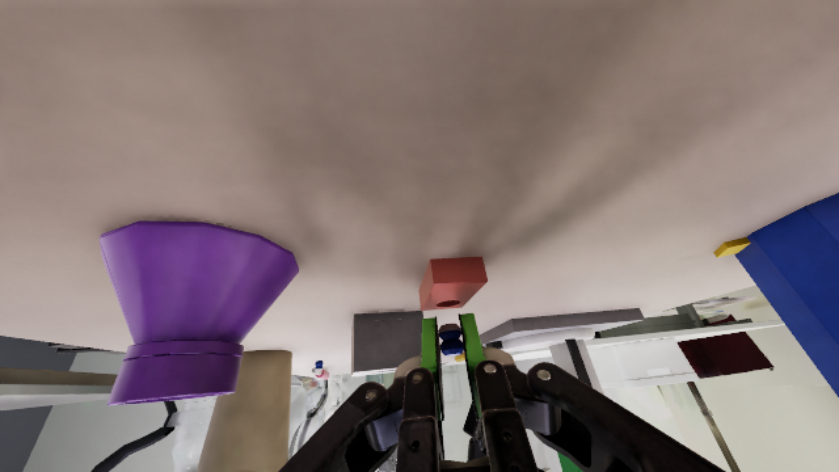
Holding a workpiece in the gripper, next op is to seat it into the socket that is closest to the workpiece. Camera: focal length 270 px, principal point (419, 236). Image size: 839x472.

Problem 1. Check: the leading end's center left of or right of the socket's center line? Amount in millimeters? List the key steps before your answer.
Leading end at (448, 325), socket at (448, 303)
Gap along the axis ≈ 10.7 mm
Pushed straight in, it lands at (446, 306)
Its miss has a component of 2.6 px left
Scale that way ≈ 1.7 px/mm
Offset = 2.6 / 1.7 = 1.5 mm
Final answer: left, 1.5 mm

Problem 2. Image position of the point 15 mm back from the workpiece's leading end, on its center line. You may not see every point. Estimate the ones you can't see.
(453, 352)

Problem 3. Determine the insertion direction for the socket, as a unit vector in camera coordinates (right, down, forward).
[-0.11, -0.87, 0.48]

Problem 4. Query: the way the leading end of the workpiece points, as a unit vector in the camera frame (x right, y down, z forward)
[-0.11, -0.87, 0.48]

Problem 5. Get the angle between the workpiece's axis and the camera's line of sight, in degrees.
80°

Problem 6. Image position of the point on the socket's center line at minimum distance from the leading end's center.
(451, 322)
